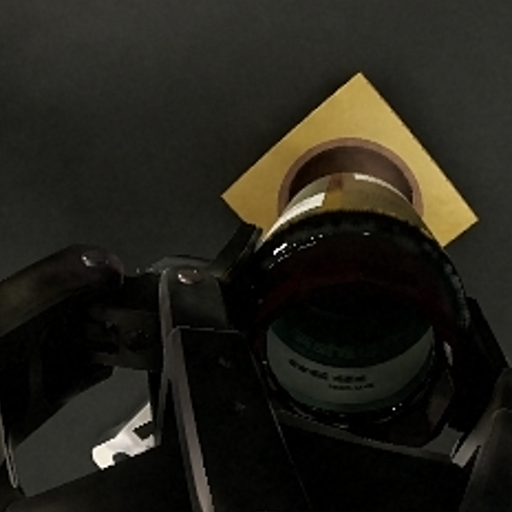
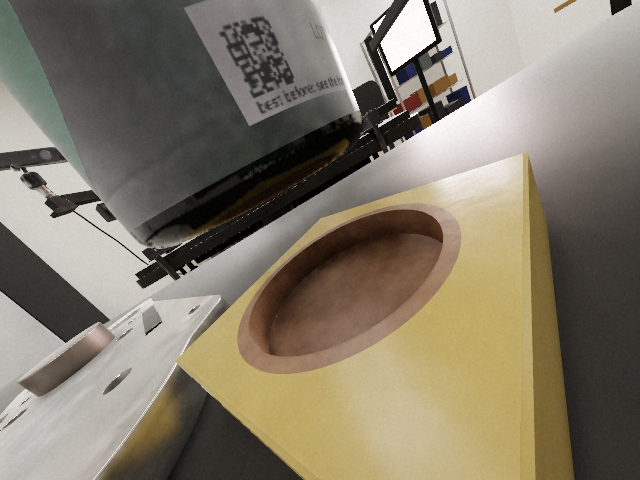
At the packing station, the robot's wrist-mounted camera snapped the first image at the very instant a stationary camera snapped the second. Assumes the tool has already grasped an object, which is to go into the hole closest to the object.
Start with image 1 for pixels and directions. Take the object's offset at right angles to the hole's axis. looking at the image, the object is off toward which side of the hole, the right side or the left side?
the right side
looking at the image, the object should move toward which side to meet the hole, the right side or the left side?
the left side
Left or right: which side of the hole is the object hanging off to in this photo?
right
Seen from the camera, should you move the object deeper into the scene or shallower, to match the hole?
Shallower
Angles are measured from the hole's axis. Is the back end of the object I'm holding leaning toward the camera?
Yes.
